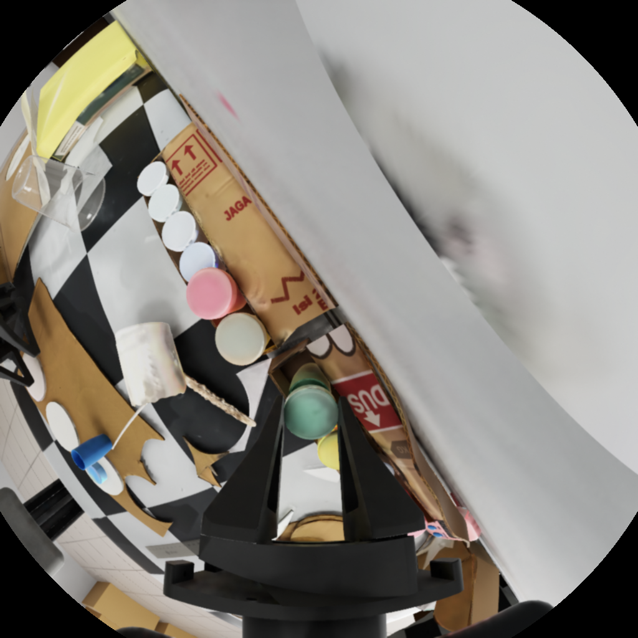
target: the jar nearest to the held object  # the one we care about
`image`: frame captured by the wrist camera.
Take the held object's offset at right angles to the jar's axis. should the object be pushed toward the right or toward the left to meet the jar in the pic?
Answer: toward the left
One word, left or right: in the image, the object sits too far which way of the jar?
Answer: right
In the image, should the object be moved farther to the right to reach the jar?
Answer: No
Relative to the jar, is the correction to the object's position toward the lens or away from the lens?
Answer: Toward the lens
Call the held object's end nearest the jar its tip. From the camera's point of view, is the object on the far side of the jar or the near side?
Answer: The far side
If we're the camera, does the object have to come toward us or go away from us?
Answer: toward us
